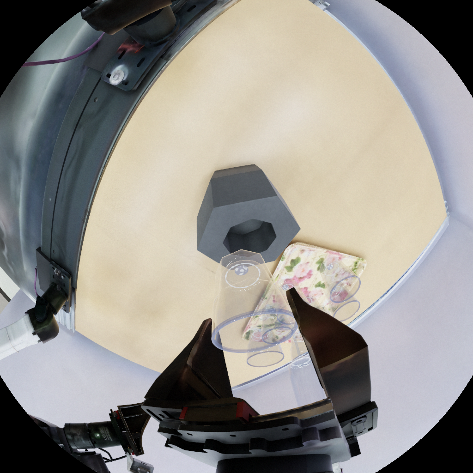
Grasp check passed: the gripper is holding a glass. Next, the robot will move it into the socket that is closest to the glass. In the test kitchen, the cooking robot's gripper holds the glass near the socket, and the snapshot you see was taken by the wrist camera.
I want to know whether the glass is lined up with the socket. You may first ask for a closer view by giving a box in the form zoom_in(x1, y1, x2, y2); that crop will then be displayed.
zoom_in(130, 150, 330, 350)
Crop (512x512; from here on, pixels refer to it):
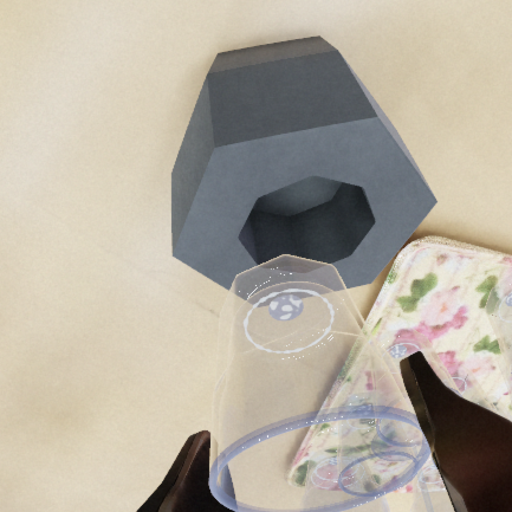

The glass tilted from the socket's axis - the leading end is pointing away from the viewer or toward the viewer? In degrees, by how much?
12 deg away

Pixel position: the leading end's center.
(285, 303)

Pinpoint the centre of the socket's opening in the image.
(308, 229)

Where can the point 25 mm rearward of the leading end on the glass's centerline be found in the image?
(296, 353)

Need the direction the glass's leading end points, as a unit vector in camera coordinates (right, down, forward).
[-0.13, -0.55, 0.82]

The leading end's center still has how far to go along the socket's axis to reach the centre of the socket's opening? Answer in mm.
31.7 mm

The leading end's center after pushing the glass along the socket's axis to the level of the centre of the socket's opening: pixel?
(271, 241)

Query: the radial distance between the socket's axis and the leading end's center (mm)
16.1
